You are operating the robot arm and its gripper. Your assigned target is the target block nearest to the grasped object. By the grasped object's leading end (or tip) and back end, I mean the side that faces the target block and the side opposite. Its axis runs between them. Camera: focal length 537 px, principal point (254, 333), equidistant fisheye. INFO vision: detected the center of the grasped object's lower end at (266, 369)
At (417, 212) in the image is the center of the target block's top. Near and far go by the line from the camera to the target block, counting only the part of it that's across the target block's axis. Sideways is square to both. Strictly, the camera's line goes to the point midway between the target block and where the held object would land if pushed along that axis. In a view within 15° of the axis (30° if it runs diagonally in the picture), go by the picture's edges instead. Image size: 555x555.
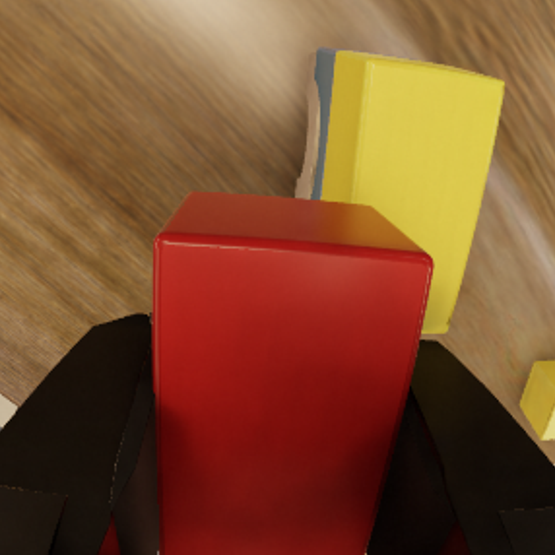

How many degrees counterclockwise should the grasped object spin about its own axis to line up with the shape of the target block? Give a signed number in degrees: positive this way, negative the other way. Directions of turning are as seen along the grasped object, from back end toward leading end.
1

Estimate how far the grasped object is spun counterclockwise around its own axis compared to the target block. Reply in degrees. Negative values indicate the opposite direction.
-1

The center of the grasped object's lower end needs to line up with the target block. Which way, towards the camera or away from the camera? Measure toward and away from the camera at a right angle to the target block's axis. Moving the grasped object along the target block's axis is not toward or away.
Towards

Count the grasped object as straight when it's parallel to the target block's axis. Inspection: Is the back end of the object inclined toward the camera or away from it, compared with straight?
The back end is inclined 9° toward the camera.

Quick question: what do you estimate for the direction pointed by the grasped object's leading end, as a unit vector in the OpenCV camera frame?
[-0.01, -0.40, 0.92]

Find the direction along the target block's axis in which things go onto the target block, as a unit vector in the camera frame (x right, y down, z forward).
[-0.05, -0.54, 0.84]

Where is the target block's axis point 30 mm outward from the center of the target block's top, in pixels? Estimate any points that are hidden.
(475, 278)

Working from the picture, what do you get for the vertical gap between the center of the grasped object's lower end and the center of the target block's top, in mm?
23.9 mm

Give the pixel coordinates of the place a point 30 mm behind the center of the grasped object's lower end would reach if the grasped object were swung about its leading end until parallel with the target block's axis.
(281, 500)

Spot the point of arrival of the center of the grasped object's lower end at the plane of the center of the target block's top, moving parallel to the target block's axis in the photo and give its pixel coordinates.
(259, 302)
